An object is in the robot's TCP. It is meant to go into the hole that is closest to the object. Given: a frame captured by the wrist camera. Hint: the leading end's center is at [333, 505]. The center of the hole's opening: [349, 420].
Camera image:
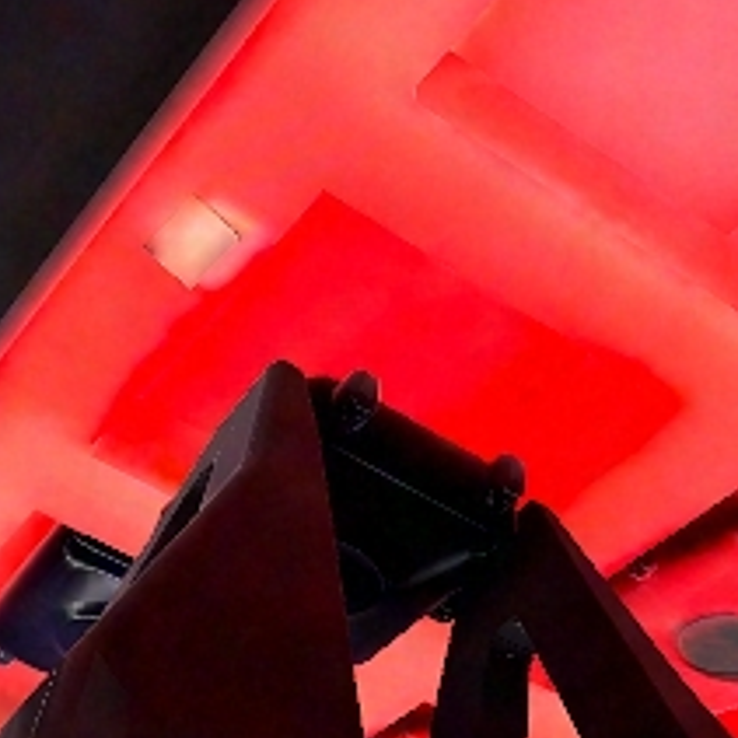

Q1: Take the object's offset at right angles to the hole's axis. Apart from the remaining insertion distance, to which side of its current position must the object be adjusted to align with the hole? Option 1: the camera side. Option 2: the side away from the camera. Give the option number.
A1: 1
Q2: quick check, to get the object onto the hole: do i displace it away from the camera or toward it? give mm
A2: toward the camera, 5.2 mm
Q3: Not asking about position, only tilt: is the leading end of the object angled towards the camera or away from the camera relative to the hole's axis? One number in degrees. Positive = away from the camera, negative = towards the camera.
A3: 1
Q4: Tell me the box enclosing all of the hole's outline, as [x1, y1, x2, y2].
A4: [85, 183, 645, 601]
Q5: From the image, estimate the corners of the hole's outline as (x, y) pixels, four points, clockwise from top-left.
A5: [326, 183], [645, 385], [367, 601], [85, 453]
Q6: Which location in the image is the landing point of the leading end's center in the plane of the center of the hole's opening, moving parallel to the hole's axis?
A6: [345, 446]
